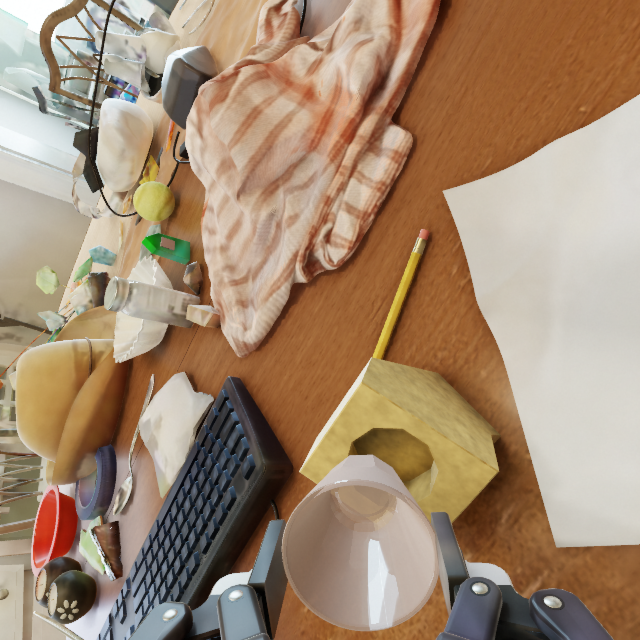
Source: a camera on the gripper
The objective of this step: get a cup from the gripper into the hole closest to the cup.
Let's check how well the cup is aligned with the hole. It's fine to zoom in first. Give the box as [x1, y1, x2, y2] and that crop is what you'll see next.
[160, 330, 440, 610]
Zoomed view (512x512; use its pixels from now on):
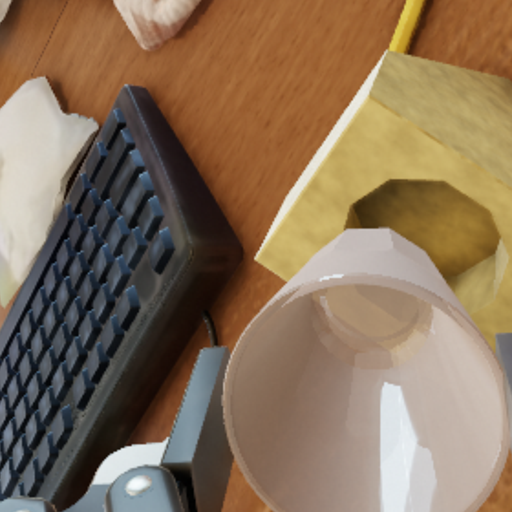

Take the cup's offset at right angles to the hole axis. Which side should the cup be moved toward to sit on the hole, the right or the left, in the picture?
right

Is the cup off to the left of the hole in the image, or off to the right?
It's off to the left.

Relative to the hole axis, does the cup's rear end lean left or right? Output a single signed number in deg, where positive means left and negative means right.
-5.1

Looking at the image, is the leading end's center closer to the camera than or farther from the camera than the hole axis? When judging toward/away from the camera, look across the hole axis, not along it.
farther

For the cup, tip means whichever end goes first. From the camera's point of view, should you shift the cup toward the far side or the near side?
The near side

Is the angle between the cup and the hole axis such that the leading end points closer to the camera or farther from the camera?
farther

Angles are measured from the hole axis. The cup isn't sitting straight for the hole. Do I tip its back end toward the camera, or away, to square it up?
Away

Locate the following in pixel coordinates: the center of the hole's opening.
(421, 253)

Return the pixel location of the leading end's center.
(372, 288)

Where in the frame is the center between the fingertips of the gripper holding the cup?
(365, 366)

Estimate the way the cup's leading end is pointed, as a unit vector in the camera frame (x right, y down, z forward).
[0.12, -0.08, 0.99]

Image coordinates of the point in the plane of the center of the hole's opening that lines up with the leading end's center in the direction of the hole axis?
(381, 255)

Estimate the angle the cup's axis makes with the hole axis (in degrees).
12.2
